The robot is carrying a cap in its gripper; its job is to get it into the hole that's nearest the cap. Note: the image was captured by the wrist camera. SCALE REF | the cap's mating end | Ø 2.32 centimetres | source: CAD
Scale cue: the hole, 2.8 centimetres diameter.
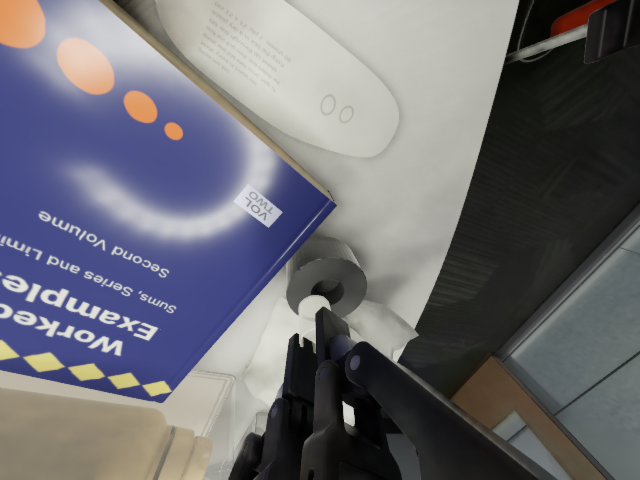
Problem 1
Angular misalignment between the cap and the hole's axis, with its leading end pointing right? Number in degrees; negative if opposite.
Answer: 1
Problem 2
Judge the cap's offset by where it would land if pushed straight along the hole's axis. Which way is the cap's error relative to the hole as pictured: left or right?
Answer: Left
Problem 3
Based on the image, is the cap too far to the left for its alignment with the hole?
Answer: Yes
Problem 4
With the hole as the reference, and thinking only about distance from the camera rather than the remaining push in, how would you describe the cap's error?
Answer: Closer to the camera than the target
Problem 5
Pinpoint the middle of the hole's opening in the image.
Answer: [327, 292]
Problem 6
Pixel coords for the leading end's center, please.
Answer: [314, 306]
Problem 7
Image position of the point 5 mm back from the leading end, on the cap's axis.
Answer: [314, 311]
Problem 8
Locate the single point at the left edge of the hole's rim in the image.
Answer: [310, 296]
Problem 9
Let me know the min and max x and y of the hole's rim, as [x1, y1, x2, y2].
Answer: [310, 278, 344, 305]
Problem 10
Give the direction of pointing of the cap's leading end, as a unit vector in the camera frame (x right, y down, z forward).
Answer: [-0.12, -0.45, 0.89]
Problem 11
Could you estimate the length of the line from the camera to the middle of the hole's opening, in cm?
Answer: 17.8 cm
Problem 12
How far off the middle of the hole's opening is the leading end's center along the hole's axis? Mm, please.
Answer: 16 mm
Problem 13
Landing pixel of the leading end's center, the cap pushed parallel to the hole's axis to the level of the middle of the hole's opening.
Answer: [311, 291]
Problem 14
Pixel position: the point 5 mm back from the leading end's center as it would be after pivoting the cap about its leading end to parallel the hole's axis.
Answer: [314, 311]
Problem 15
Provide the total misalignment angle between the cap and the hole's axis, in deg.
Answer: 1 degree
